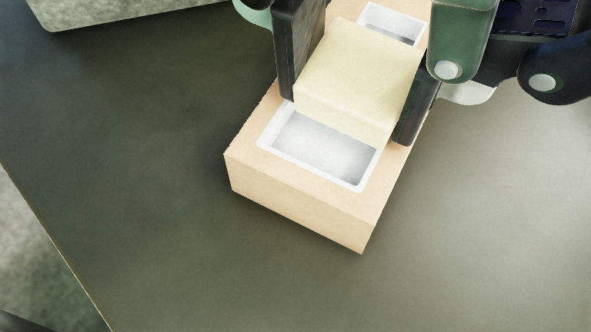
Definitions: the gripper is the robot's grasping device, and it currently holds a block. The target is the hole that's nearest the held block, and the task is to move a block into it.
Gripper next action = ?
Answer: Tilt the block's upper end 8.9° away from the viewer, pivoting on its bottom. Move the block 6.5 mm to the left and 12.9 mm toward the viewer. Then push it straight in.

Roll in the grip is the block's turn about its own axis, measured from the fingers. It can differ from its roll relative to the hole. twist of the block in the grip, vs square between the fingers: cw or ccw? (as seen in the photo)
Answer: cw

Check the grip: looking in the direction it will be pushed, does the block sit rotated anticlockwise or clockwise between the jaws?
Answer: It sits rotated clockwise between the jaws.

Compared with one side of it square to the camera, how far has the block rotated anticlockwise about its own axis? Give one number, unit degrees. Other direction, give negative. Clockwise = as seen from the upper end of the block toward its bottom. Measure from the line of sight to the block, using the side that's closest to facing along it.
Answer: -16.7
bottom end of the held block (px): (356, 95)
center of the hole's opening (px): (330, 127)
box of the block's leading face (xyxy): [292, 43, 419, 152]
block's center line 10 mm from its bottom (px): (359, 79)
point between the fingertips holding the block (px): (355, 97)
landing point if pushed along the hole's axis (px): (355, 100)
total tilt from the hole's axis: 9.0°
